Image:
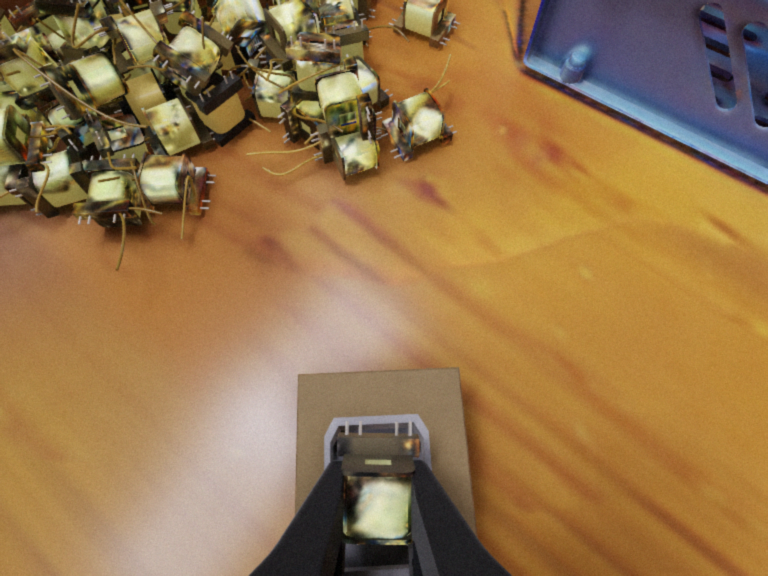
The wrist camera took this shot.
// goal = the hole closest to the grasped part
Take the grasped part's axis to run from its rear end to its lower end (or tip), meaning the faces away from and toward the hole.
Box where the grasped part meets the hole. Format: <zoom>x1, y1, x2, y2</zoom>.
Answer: <zoom>260, 296, 540, 576</zoom>
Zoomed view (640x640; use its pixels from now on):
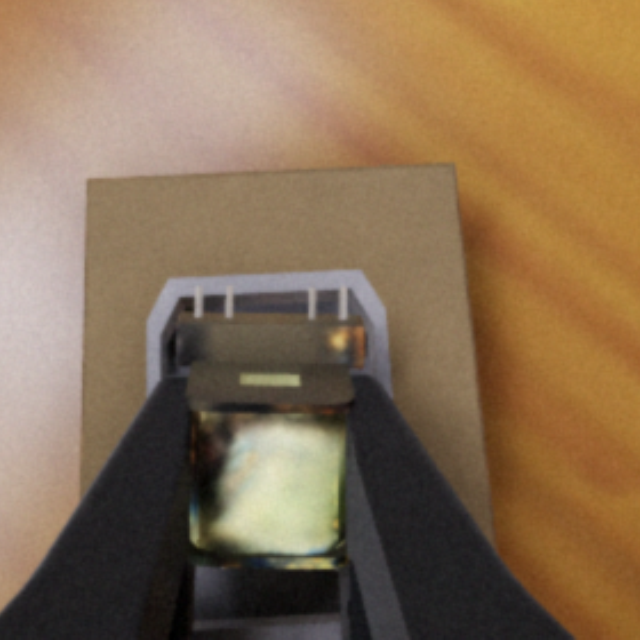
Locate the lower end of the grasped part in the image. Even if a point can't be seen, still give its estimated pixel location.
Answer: [268, 420]
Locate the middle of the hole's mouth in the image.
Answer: [272, 450]
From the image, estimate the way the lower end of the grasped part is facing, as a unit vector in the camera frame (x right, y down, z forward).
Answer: [-0.01, 0.01, 1.00]
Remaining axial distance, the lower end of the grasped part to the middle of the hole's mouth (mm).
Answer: Hard to tell when looking along the axis: probably 1 to 15 mm. A look from the side would settle it.
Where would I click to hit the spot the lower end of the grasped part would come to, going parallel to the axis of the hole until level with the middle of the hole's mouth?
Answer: [269, 424]
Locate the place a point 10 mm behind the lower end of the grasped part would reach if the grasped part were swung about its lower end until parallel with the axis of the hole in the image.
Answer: [268, 413]
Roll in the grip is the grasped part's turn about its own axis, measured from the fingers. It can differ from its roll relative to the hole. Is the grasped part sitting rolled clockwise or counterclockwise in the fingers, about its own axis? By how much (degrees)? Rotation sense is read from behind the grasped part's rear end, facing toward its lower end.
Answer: 1° clockwise
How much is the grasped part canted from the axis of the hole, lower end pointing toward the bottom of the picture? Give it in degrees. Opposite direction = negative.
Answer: -23
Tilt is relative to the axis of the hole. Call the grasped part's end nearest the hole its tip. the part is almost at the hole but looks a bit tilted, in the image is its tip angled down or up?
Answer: its tip is angled up.
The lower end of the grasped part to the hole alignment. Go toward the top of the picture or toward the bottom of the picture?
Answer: Down
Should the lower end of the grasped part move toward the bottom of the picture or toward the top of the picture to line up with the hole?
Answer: Down
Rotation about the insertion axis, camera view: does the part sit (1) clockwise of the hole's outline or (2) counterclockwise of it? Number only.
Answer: 1
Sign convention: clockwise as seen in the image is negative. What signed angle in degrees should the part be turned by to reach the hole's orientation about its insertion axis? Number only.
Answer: 4
